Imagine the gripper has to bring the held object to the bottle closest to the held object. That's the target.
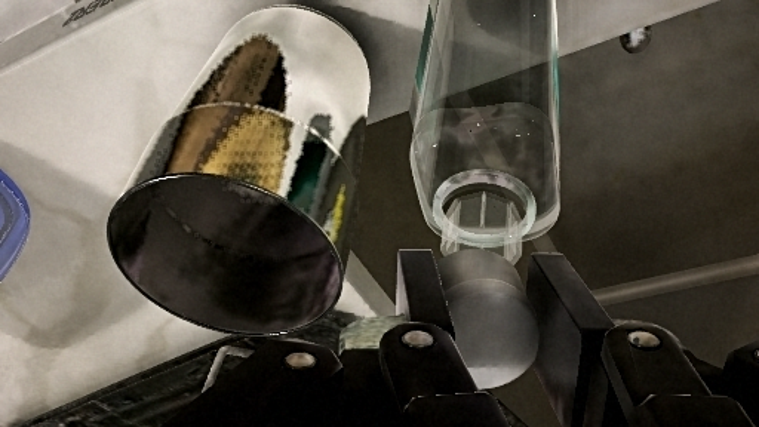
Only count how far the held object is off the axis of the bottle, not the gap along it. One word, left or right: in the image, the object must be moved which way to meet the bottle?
right
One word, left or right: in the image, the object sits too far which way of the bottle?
left
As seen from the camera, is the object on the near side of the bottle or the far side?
far
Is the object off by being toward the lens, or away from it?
Away from the lens, 2.8 mm.
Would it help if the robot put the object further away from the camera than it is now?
No
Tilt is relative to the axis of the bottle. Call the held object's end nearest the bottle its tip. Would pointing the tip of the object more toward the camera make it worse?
No
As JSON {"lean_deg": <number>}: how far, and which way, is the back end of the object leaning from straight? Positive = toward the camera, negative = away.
{"lean_deg": 20}
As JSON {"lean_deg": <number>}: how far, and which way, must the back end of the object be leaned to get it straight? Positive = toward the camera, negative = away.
{"lean_deg": -20}
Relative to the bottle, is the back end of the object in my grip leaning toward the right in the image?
Yes
